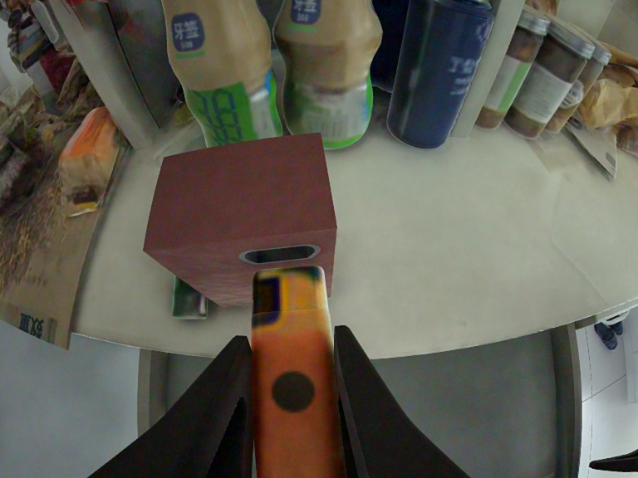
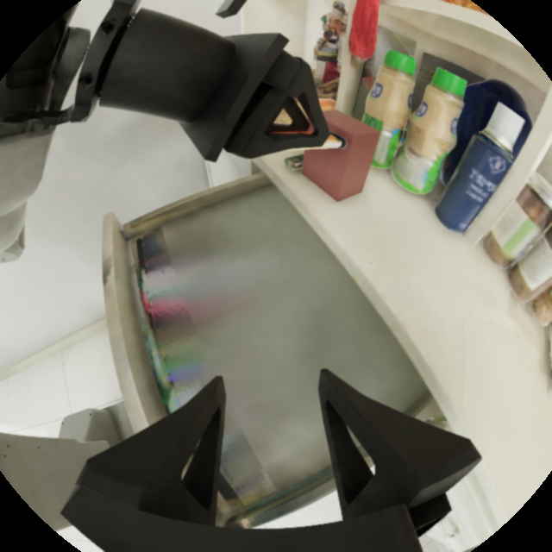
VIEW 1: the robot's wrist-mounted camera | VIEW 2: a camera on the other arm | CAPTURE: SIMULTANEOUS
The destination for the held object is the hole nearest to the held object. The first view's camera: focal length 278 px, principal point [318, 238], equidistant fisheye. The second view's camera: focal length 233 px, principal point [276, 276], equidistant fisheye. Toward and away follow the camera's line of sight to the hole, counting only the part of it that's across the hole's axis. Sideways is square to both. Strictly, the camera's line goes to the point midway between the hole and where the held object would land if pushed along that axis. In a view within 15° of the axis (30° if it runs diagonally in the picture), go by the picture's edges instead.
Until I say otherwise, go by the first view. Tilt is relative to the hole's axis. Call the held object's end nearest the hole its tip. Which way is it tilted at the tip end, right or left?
right
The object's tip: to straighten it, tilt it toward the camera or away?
Toward, by 9°.
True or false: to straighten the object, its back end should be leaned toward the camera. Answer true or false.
false
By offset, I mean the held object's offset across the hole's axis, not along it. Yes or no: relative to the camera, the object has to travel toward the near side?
No
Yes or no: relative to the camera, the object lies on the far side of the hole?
No
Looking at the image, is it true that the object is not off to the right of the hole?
No
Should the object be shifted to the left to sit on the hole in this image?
Yes
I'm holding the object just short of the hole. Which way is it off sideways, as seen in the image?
Right.
